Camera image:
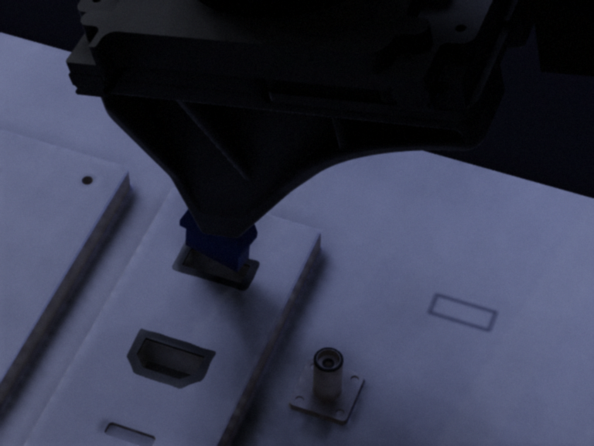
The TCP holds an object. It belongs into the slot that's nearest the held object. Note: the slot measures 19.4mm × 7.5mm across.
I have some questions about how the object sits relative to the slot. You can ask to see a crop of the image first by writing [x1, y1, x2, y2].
[150, 200, 270, 320]
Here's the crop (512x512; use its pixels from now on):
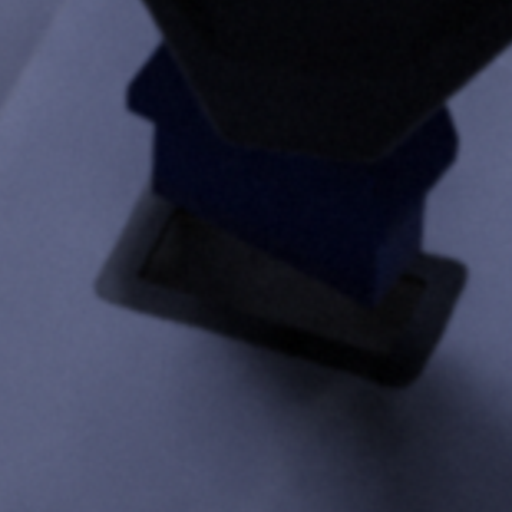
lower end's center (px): (286, 220)
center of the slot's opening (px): (282, 279)
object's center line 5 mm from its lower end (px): (288, 175)
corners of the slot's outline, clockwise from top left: (176, 202), (430, 280), (389, 358), (134, 278)
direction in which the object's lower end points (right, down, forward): [-0.08, 0.64, 0.77]
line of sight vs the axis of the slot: 39.0°
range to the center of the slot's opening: 48.9 cm
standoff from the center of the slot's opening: 7.1 mm
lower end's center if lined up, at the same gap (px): (279, 215)
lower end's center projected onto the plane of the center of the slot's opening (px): (288, 285)
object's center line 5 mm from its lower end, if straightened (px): (284, 174)

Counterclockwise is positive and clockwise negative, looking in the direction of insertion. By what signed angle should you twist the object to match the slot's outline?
+10.1°

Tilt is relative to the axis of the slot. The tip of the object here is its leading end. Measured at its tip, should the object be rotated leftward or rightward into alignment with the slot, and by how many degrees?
Rightward, 3.7°

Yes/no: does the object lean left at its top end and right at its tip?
no
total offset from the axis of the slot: 0.7 mm
